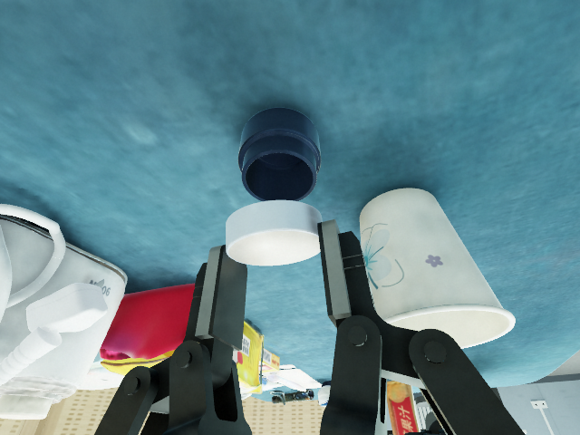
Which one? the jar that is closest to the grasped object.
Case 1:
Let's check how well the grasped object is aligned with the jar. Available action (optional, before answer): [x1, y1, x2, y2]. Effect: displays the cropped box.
[170, 130, 340, 300]
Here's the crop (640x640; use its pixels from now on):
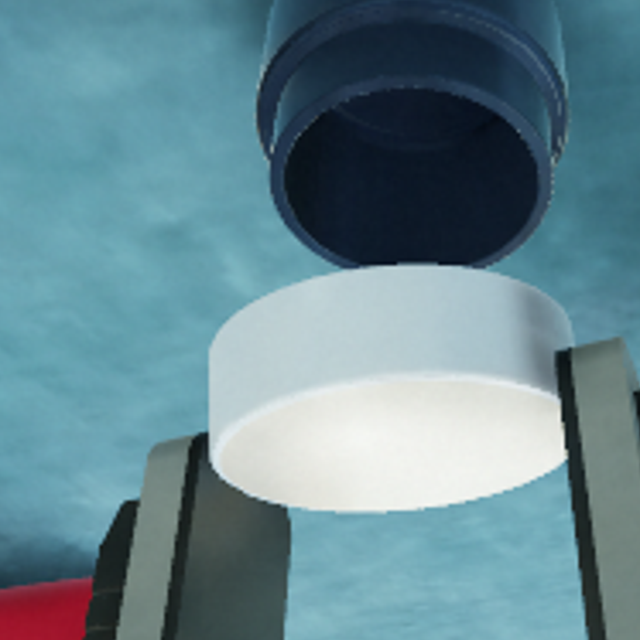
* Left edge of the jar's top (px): (267, 184)
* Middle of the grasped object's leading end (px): (392, 353)
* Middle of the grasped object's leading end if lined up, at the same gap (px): (408, 354)
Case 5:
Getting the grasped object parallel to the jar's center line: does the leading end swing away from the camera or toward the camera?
Away
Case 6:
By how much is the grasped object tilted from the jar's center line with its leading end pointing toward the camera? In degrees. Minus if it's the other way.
+12
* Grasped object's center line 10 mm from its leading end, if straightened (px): (390, 427)
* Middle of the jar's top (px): (411, 189)
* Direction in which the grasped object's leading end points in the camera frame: [-0.10, -0.89, 0.44]
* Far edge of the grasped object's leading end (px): (388, 421)
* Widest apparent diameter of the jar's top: 287 px
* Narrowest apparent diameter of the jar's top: 207 px
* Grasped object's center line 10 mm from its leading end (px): (399, 436)
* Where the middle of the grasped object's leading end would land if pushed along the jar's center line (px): (398, 188)
